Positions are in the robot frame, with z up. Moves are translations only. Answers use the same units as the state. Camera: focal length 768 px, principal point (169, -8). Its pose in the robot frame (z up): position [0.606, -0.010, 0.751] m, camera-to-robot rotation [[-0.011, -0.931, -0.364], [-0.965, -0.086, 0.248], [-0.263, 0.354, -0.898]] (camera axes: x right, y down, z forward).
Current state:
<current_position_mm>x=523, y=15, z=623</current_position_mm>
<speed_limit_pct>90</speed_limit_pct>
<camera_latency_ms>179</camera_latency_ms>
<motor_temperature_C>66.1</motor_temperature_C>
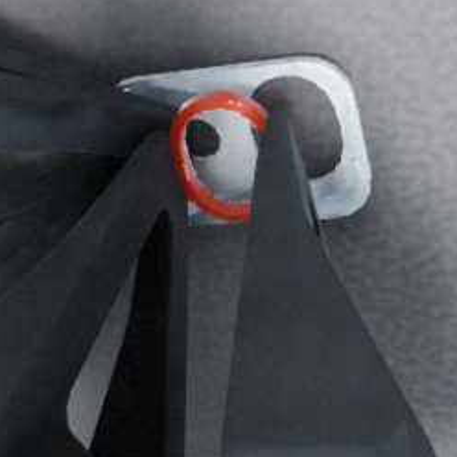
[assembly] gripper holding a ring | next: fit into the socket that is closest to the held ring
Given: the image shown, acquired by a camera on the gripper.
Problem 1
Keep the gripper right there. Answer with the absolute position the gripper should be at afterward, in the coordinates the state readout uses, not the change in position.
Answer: x=523, y=15, z=623
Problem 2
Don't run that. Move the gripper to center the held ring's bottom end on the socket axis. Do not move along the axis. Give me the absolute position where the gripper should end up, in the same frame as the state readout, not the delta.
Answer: x=521, y=15, z=623
